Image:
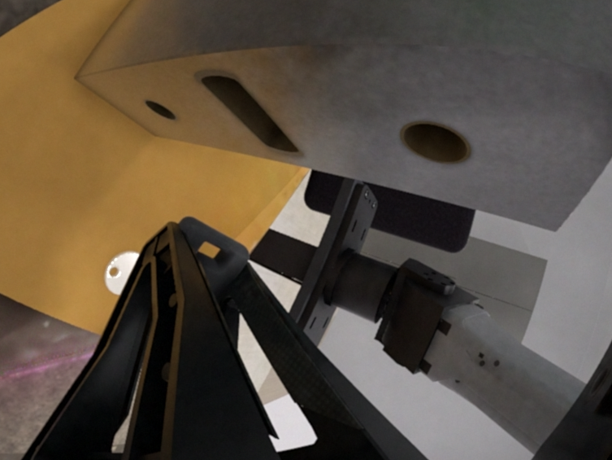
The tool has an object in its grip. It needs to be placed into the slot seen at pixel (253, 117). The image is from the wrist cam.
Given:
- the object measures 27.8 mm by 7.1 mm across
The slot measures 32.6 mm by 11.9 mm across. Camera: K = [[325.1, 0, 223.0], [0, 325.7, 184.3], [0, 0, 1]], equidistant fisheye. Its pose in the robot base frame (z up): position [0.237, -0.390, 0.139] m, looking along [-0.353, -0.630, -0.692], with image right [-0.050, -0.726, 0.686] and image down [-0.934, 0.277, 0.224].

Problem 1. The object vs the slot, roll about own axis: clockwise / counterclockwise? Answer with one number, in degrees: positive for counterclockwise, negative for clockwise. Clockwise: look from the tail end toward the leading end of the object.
14
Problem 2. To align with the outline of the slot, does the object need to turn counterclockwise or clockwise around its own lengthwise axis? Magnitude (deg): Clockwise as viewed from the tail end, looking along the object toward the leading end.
Clockwise, 14°
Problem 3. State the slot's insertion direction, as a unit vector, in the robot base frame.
[0.75, -0.66, 0.00]
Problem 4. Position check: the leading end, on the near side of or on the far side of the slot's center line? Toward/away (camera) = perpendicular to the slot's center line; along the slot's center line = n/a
Far side
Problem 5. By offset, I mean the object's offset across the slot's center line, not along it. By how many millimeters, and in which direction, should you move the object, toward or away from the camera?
17.3 mm toward the camera
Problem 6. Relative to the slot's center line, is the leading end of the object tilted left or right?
Right
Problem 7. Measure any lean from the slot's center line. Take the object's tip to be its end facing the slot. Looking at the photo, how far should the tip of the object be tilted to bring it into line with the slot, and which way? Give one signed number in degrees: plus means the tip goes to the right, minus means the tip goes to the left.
-10°
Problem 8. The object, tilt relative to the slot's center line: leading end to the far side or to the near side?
Near side
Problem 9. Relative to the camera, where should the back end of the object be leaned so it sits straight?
Toward the camera
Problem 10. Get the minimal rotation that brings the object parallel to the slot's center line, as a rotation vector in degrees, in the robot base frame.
[11, 13, -3]
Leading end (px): (222, 233)
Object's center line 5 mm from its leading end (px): (211, 247)
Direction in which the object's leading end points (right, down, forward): [0.59, -0.80, -0.09]
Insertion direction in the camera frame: [0.44, -0.88, 0.15]
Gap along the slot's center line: 27.5 mm
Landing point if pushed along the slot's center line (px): (264, 147)
